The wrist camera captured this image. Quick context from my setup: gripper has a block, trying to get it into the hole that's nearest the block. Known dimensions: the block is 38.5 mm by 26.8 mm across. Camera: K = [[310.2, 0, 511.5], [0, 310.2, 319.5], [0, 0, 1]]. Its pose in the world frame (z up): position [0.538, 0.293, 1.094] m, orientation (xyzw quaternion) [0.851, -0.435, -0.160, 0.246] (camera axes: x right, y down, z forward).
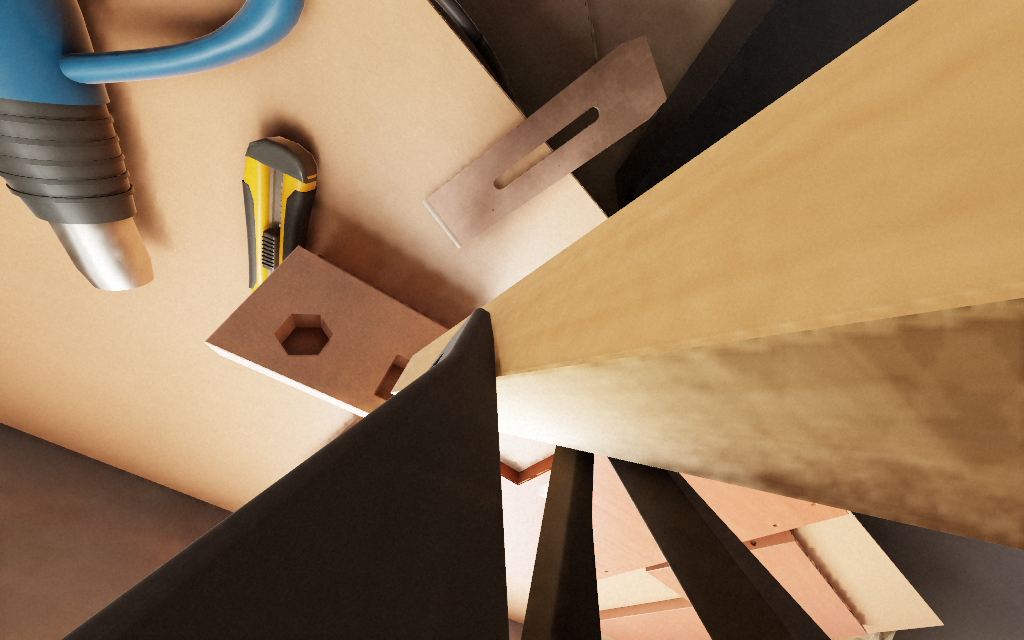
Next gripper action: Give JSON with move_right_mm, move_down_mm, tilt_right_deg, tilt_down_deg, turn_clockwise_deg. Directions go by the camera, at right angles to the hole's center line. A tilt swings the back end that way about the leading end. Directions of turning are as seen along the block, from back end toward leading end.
{"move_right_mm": -4.4, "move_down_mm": -3.3, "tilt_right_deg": 2, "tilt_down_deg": -7, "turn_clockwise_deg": -1}

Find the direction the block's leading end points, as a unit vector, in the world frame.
[-0.82, 0.01, -0.57]

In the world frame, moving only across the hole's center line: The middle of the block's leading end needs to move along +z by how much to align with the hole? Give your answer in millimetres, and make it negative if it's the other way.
-1.4

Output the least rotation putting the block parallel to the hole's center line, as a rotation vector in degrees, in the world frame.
[0, 7, 1]

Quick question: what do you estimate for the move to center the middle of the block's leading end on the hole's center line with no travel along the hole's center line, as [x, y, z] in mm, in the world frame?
[0.7, 5.3, -1.4]

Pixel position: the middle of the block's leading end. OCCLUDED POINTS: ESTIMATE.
[428, 387]

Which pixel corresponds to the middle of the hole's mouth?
[414, 387]

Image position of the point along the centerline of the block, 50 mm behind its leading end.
[449, 384]

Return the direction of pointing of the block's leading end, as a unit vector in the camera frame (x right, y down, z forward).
[-0.45, 0.22, 0.87]

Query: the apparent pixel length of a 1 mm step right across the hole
1.4

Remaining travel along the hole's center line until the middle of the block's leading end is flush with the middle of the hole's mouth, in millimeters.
Can't tell exactly when looking along the axis: about 10 to 35 mm. A side view would help.

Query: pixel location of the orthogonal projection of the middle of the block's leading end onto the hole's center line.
[422, 381]

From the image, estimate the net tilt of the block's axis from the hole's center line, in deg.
7 degrees
